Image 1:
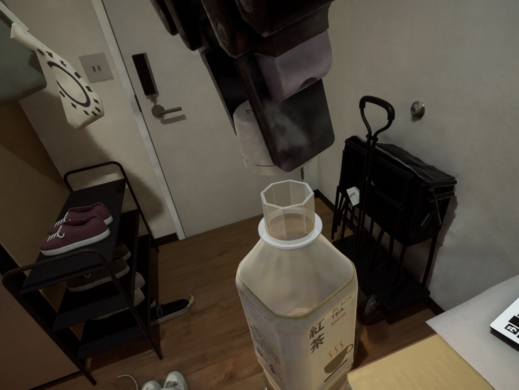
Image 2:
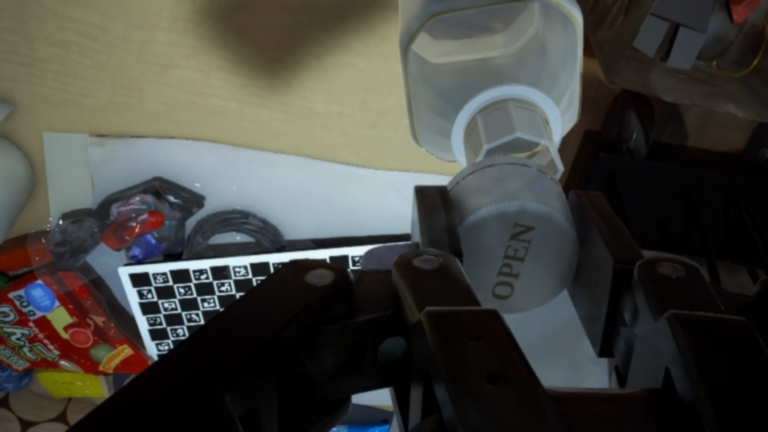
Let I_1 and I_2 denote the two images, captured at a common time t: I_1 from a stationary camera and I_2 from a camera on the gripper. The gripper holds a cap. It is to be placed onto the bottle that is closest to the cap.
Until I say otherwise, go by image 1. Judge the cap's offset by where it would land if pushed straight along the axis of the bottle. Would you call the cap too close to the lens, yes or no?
Yes
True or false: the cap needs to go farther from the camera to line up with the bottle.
True
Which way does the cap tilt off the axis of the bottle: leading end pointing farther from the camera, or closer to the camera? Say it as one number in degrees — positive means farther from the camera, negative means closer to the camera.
+4
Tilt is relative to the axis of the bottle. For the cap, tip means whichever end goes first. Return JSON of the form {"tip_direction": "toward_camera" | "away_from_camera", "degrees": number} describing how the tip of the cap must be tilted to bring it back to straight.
{"tip_direction": "toward_camera", "degrees": 4}
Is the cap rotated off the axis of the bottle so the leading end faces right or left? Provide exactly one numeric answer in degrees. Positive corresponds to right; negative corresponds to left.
+6
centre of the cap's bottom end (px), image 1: (281, 153)
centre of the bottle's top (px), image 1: (286, 193)
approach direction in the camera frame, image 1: [0.14, 0.84, 0.53]
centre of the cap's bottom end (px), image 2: (500, 213)
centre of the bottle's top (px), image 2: (516, 172)
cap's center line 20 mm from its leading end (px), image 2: (512, 259)
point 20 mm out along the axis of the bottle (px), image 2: (528, 217)
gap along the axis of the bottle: 25.1 mm
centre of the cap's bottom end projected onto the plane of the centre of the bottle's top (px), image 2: (488, 157)
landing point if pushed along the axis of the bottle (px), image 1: (286, 204)
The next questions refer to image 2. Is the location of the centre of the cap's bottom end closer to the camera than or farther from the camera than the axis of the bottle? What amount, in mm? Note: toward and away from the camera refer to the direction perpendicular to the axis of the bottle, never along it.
closer, 7.1 mm
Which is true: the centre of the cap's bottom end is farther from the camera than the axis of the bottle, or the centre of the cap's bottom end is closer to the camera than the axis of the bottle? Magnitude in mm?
closer, 7.1 mm
